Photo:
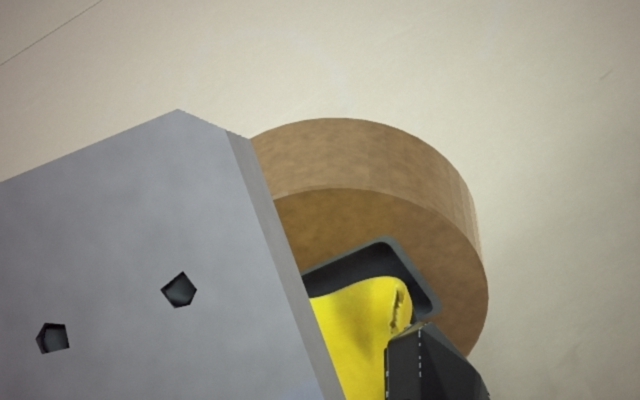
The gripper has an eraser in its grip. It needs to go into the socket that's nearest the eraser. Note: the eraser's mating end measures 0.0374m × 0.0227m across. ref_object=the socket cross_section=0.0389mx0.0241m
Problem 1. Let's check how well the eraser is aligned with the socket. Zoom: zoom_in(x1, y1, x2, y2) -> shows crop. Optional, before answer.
zoom_in(90, 20, 470, 400)
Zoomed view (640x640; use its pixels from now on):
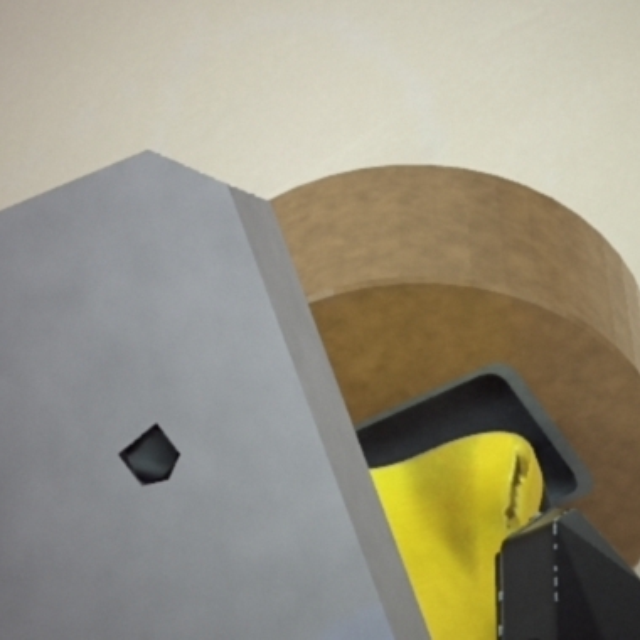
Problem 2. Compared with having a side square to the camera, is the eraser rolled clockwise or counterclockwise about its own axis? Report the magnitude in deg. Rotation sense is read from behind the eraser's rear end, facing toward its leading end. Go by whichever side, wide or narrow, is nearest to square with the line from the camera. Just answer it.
12° counterclockwise
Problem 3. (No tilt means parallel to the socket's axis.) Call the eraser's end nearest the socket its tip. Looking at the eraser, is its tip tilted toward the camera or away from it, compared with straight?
away
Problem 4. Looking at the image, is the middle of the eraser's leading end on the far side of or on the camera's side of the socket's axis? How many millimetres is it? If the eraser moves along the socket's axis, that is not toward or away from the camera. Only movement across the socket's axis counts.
0.1 mm to the camera's side
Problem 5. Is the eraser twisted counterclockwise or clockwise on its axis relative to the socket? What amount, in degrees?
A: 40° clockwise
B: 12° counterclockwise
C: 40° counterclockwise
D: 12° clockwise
D
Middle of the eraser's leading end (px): (415, 514)
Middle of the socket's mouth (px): (413, 484)
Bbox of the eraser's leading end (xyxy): [275, 417, 552, 607]
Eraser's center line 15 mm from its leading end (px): (423, 585)
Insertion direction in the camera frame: [-0.03, -0.61, 0.79]
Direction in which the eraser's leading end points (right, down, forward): [-0.06, -0.56, 0.82]
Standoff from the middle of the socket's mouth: 6.1 mm
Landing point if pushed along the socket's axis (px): (413, 484)
